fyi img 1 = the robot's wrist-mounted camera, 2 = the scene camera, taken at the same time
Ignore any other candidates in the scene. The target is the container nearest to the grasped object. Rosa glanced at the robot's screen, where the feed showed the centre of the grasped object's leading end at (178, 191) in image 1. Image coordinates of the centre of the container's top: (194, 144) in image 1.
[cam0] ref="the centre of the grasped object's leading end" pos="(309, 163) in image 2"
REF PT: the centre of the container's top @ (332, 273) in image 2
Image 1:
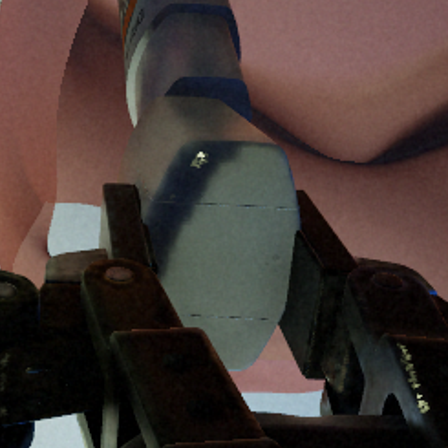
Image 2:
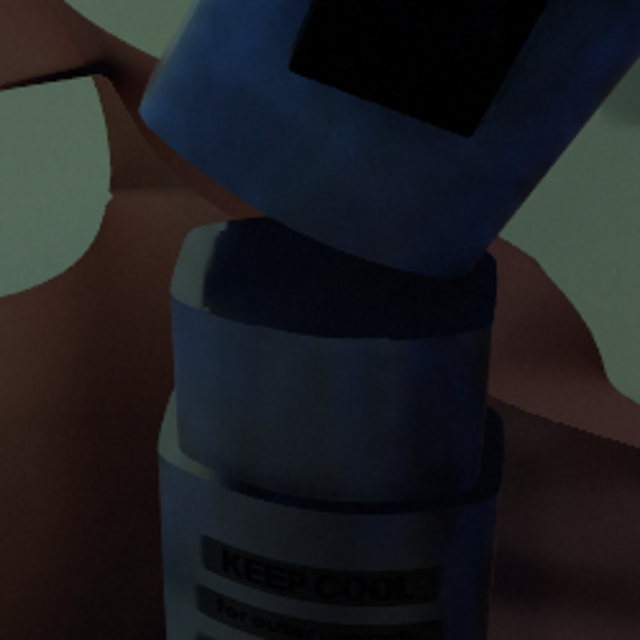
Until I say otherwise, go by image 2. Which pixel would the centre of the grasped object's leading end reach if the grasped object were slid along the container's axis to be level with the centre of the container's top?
(308, 248)

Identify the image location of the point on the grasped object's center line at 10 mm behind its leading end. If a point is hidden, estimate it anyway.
(347, 104)

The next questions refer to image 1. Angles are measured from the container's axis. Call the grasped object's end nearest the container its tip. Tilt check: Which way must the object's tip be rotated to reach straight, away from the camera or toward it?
The tip must be rotated 26° toward the camera.

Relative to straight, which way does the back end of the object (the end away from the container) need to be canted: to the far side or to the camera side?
Far side

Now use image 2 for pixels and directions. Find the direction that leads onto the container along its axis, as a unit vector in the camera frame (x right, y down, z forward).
[0.09, 0.84, 0.54]

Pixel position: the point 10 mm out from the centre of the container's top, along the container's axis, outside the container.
(334, 209)

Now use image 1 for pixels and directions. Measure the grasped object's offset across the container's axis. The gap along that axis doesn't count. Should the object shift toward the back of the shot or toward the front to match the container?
Toward the front

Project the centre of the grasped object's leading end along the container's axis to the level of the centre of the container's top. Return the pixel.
(172, 154)

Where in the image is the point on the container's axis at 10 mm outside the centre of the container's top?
(200, 171)

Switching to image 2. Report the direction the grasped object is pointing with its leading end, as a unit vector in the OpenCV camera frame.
[-0.36, 0.72, 0.59]

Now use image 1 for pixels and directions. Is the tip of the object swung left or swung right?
It's swung left.

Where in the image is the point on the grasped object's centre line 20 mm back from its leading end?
(194, 219)

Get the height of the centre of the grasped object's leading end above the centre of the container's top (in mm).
13

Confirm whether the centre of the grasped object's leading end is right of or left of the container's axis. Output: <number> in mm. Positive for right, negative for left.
-6

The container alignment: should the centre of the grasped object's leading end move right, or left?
right
